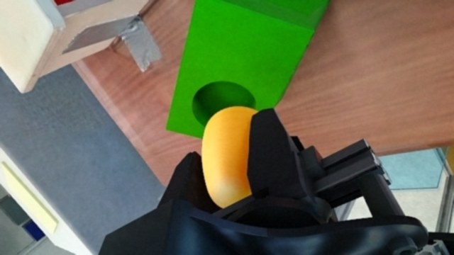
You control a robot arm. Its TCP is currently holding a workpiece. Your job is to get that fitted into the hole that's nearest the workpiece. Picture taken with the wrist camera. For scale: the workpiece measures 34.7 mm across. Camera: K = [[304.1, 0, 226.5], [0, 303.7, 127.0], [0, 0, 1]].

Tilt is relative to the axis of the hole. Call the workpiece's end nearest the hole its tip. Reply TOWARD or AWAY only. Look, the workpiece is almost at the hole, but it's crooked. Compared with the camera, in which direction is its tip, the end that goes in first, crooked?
AWAY

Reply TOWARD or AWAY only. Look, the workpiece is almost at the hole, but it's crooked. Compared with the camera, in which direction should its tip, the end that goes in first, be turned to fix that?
TOWARD

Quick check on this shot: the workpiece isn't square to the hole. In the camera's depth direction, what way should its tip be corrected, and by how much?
Toward the camera, 12°

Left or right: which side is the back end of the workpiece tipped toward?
Left

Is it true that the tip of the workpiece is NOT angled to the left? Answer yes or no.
yes

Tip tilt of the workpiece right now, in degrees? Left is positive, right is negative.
-5°

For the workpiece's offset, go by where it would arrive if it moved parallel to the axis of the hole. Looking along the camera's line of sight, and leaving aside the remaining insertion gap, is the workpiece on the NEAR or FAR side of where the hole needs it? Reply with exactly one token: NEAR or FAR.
NEAR

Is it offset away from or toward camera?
Toward

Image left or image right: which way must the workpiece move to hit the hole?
Image left

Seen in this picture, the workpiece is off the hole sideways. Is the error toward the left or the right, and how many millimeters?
Toward the right, 9.0 mm
